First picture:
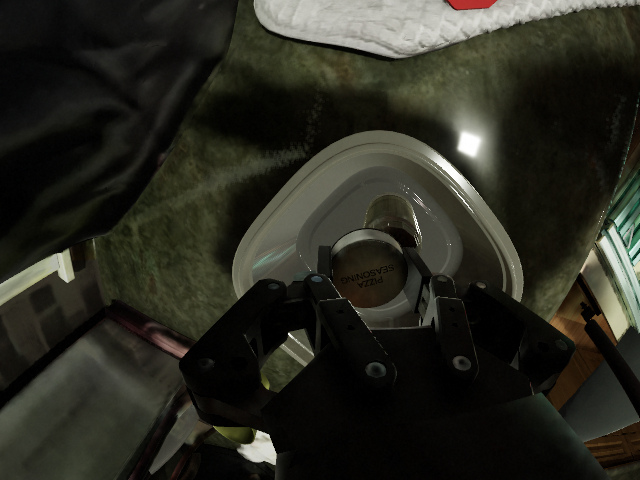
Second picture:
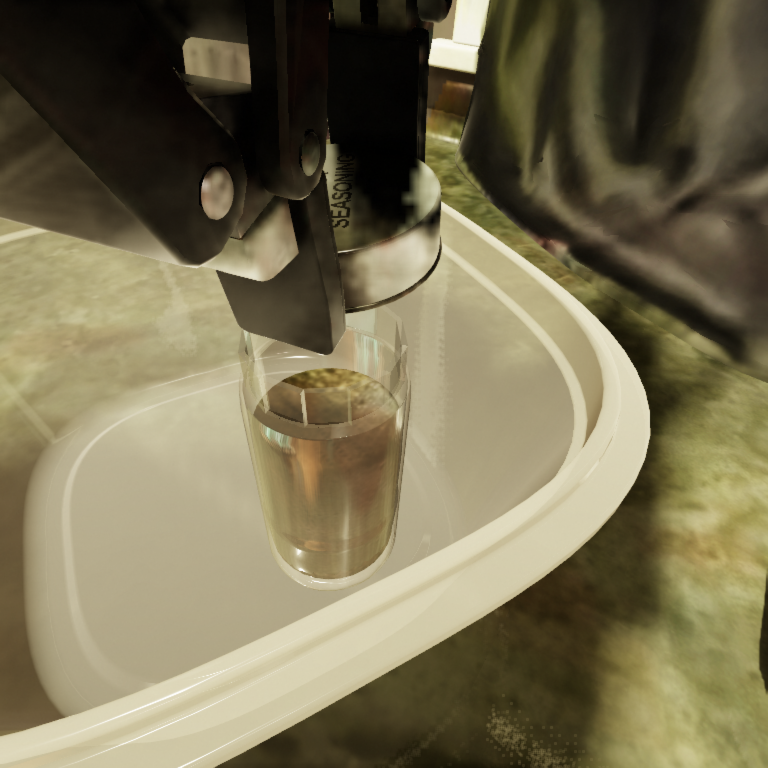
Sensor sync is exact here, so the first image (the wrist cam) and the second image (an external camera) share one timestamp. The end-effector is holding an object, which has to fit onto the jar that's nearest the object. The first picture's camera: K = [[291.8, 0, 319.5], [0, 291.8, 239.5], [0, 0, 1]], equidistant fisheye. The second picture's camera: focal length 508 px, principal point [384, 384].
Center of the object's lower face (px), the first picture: [366, 263]
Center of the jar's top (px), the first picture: [390, 253]
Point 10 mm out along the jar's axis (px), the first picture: [391, 260]
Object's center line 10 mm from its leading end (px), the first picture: [367, 272]
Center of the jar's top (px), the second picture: [324, 334]
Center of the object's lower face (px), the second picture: [342, 249]
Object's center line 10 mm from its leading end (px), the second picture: [336, 209]
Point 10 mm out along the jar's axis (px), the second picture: [322, 296]
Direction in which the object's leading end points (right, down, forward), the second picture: [0.06, 0.64, 0.77]
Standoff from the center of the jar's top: 13.5 mm
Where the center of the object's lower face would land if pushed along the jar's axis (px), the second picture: [343, 300]
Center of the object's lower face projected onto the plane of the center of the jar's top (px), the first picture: [367, 253]
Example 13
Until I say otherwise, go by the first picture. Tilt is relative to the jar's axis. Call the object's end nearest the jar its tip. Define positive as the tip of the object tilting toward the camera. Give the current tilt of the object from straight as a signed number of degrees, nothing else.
3
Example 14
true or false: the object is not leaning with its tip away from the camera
true
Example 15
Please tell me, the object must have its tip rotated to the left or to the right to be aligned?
To the right.
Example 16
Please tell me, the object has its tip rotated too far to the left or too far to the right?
Too far to the left.
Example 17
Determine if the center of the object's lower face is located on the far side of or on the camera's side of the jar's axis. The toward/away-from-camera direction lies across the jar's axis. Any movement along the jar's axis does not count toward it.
Far side
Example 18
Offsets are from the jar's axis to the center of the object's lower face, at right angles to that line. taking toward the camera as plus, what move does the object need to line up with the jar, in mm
+1.2 mm
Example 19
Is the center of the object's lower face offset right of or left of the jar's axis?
Left
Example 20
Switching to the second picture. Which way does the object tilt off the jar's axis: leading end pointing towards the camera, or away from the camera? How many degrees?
Away, 7°
